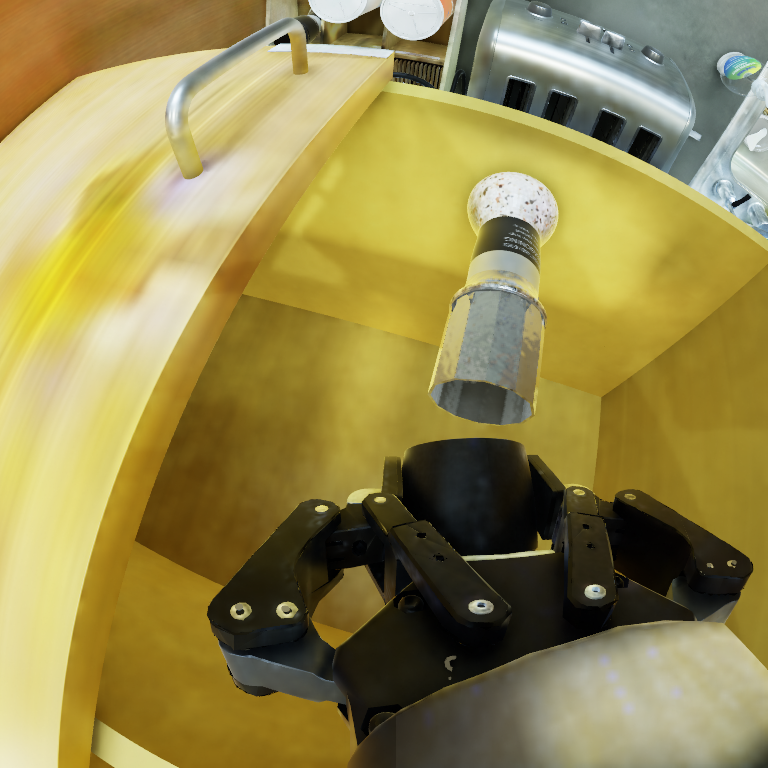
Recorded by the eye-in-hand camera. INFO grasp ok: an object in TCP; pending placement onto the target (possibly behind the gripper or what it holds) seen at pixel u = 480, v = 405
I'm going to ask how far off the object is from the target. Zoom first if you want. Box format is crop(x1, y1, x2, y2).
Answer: crop(320, 220, 650, 550)
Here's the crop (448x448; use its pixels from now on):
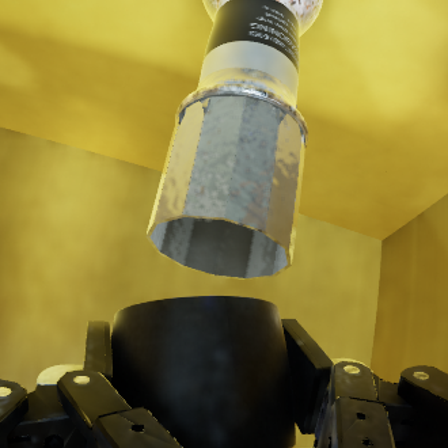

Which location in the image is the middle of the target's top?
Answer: (218, 251)

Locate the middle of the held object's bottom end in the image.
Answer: (196, 312)

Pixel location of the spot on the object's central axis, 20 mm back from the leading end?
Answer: (198, 377)

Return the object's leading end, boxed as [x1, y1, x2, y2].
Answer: [114, 294, 278, 326]

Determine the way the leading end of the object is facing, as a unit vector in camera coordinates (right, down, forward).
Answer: [0.01, -0.94, 0.35]

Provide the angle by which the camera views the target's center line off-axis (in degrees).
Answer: 67.1

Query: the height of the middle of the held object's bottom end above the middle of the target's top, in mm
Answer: 24

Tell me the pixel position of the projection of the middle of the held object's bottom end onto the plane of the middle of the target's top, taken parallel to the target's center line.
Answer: (211, 243)

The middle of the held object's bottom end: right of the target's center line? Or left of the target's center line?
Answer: left

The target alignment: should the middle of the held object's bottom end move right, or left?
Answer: right

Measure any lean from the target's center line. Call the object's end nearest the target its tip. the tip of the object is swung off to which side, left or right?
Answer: left

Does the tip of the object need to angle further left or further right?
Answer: Further right

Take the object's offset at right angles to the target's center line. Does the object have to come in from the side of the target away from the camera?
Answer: No

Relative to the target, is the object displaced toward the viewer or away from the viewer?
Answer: Toward the viewer

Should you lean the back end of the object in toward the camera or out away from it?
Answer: toward
